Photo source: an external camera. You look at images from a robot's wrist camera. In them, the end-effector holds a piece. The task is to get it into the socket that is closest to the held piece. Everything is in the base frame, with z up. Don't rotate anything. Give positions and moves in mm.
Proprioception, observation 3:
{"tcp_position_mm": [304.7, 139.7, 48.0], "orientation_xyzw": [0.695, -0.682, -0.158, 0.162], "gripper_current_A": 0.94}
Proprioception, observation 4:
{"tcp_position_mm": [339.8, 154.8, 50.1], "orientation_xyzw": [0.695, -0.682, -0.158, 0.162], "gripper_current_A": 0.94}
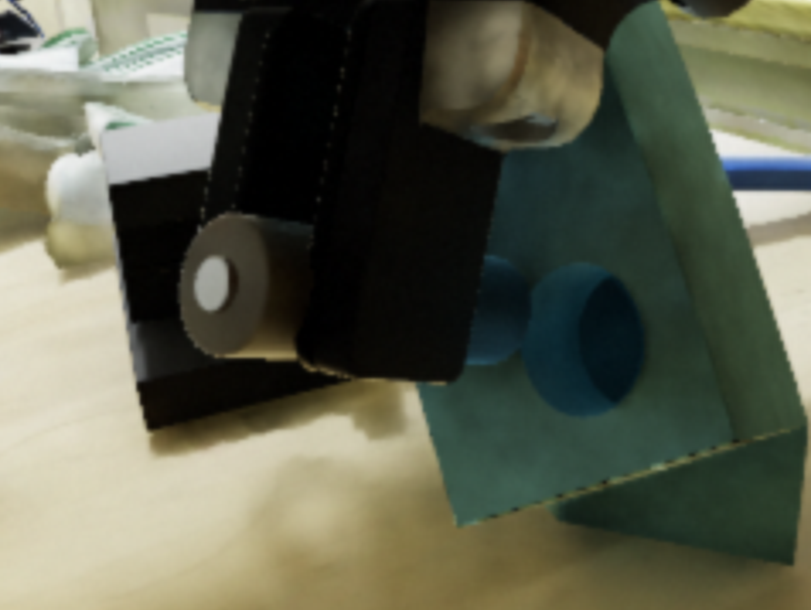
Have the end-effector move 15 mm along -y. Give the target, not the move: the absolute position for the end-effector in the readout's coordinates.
[339.8, 139.8, 50.1]
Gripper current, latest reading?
0.94 A
